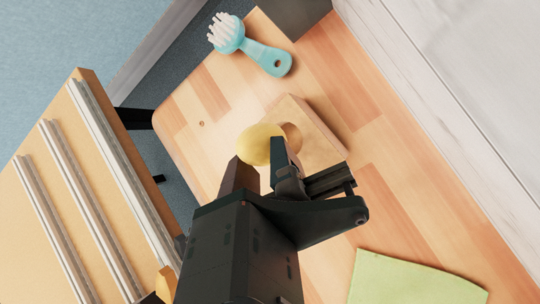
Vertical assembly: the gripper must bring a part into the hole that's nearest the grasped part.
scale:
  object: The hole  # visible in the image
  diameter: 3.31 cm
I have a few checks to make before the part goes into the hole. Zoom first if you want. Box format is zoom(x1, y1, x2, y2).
zoom(210, 90, 320, 200)
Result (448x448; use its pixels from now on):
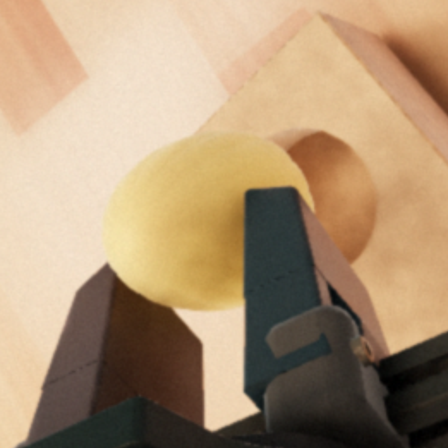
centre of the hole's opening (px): (300, 205)
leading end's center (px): (230, 218)
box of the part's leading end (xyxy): [150, 130, 315, 304]
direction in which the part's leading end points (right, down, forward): [0.32, -0.09, 0.94]
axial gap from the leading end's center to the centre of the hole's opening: 0.0320 m
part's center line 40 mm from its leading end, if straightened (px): (127, 237)

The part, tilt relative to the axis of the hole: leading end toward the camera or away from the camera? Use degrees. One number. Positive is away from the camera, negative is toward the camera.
3

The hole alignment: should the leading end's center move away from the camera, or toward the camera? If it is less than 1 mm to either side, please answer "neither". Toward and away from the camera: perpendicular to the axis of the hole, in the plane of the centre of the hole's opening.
toward

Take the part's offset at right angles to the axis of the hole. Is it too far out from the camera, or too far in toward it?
Too far out from the camera, 3.0 mm.
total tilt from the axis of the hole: 3°
